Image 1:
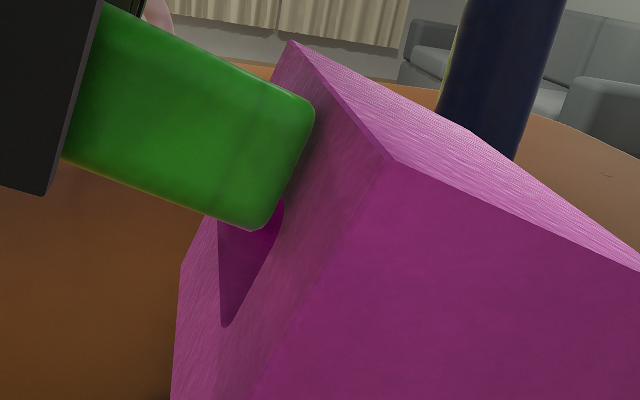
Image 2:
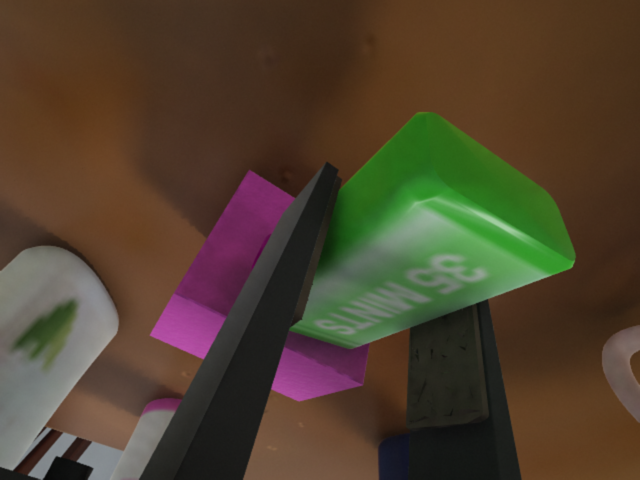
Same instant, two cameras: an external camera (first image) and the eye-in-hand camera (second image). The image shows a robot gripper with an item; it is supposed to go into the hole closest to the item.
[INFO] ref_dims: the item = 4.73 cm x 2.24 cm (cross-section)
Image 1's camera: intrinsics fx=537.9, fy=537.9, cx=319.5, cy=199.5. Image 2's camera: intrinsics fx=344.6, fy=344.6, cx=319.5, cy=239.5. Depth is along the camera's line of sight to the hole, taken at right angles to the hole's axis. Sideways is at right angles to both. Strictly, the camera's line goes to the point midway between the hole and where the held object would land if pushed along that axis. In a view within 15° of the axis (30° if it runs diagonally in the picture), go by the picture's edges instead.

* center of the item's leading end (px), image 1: x=267, y=147
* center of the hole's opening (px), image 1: x=243, y=211
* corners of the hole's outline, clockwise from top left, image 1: x=259, y=118, x=288, y=217, x=221, y=342, x=216, y=207
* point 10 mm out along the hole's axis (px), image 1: x=194, y=192
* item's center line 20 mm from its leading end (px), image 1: x=165, y=103
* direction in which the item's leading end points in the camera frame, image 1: [0.87, 0.36, 0.34]
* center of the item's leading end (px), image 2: x=308, y=308
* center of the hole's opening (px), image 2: x=310, y=280
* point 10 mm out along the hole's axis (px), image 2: x=322, y=270
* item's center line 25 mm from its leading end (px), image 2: x=344, y=286
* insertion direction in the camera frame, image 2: [-0.51, 0.46, 0.73]
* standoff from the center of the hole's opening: 0.7 mm
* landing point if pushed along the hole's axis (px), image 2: x=307, y=309
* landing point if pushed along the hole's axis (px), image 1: x=271, y=149
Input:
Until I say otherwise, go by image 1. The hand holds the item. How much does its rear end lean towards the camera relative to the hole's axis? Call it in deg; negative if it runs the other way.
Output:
-1
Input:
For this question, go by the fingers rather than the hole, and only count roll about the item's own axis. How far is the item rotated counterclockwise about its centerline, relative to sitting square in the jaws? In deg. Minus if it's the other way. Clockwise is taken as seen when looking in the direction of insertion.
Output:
10
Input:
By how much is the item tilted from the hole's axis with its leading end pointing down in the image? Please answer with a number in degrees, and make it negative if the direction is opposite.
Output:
1
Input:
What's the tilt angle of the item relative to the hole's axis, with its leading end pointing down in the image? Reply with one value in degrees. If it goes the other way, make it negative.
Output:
1
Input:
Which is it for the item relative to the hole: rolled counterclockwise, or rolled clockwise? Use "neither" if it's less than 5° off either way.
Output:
counterclockwise
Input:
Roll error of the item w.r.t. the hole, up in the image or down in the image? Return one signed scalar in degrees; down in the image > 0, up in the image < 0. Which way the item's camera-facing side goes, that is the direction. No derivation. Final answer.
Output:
-10
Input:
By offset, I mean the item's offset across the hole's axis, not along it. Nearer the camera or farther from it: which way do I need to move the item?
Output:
Farther from it.
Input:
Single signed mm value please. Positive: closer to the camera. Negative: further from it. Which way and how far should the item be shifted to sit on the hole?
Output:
-2.1
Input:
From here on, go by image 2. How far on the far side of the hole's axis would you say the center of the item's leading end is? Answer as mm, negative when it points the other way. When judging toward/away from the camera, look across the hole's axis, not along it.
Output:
-9.6
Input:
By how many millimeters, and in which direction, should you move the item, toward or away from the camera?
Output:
9.6 mm away from the camera
